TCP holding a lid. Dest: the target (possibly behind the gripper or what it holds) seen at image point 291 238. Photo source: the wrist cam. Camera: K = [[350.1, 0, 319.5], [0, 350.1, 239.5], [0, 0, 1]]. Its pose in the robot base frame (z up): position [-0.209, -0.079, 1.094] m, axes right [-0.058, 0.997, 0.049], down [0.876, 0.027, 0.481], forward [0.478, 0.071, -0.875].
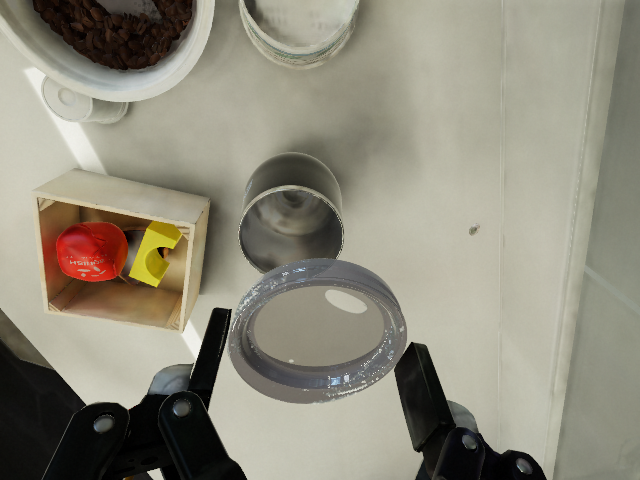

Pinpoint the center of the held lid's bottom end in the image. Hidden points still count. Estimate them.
[317, 319]

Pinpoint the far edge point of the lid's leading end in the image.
[316, 368]

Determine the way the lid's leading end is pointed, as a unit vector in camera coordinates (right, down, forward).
[-0.04, -0.57, 0.82]

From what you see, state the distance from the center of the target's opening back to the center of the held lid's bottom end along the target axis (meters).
0.1056 m

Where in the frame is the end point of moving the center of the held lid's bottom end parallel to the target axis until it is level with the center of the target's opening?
[311, 221]

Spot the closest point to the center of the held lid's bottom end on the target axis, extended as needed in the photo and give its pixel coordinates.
[287, 343]

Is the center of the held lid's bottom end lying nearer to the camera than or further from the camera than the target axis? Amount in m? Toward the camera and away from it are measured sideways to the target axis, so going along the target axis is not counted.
nearer, 0.0147 m

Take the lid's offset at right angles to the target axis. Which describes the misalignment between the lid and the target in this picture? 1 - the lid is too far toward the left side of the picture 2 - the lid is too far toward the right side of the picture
2

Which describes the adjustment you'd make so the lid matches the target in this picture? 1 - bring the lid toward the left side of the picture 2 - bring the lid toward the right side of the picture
1

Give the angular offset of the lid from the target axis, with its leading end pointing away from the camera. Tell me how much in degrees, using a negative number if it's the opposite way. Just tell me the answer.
-6

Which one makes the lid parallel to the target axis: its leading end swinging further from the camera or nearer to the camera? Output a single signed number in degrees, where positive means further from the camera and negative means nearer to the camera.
+6

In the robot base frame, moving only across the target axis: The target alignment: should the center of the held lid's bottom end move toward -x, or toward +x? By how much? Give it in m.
+x, 0.0153 m

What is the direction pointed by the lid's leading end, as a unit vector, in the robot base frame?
[-0.11, 0.00, -0.99]

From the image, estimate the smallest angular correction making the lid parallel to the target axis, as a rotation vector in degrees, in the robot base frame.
[0, -6, 0]

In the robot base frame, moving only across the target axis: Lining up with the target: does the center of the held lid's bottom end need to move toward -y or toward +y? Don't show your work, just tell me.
-y
